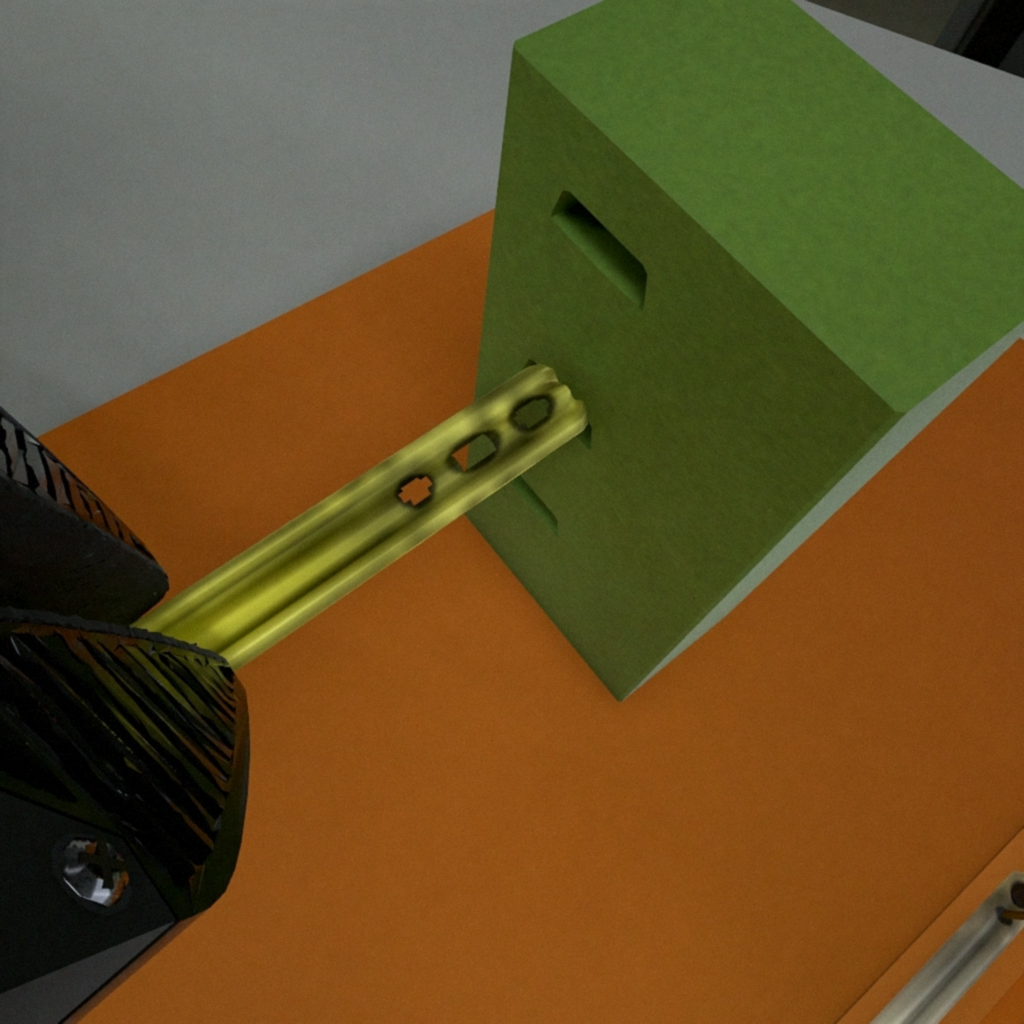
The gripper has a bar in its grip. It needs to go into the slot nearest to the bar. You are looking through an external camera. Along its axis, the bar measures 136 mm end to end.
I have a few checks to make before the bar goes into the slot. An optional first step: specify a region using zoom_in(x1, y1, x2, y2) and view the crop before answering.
zoom_in(290, 190, 730, 630)
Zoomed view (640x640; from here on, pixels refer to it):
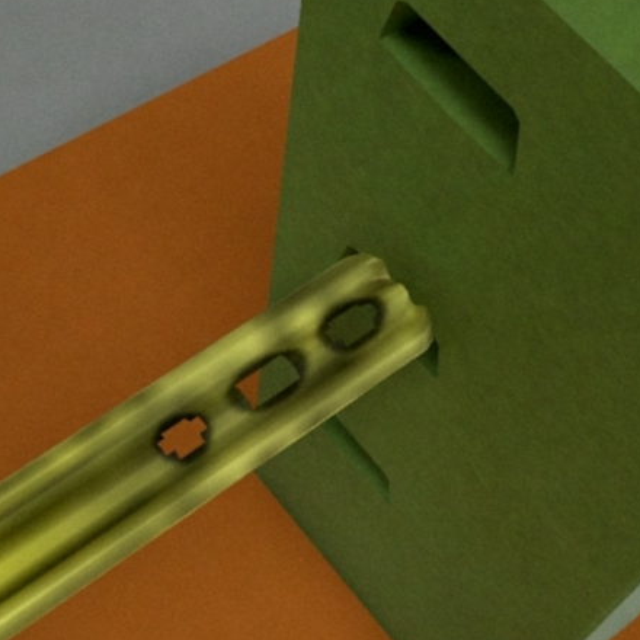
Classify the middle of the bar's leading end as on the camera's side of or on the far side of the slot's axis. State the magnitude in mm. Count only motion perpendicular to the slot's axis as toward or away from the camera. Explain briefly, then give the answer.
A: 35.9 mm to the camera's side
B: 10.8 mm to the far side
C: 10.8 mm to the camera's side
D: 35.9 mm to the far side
Leading end at [403, 288], slot at [388, 307]
Gap along the axis ≈ 2.6 mm
Pushed straight in, it lands at [421, 276]
Its miss has a component of 44.6 px towards the camera
Scale that way ≈ 4.14 px/mm
Offset = 44.6 / 4.14 = 10.8 mm
Final answer: C
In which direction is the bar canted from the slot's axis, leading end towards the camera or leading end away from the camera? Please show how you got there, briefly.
If it were straight, the bar would be seen about 63° from end-on
It's seen about 65° from end-on
Its rear end leans 65 - 63 = 2° away from the camera, so its leading end points towards the camera
Final answer: towards
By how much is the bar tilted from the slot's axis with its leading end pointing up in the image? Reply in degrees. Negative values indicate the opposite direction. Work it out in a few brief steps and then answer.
Leading end at [403, 288]
30 mm back along its center line: [169, 444]
If it were straight, that would be at [168, 438]
The difference has a component of 5.7 px down in the image
At about 10.29 px/mm, that's 5.7 / 10.29 = 0.6 mm
Its rear end leans asin(0.6 / 30) = 1° that way, so its leading end points up in the image
Final answer: 1
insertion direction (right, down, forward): [0.78, -0.53, 0.33]
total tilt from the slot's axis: 2°
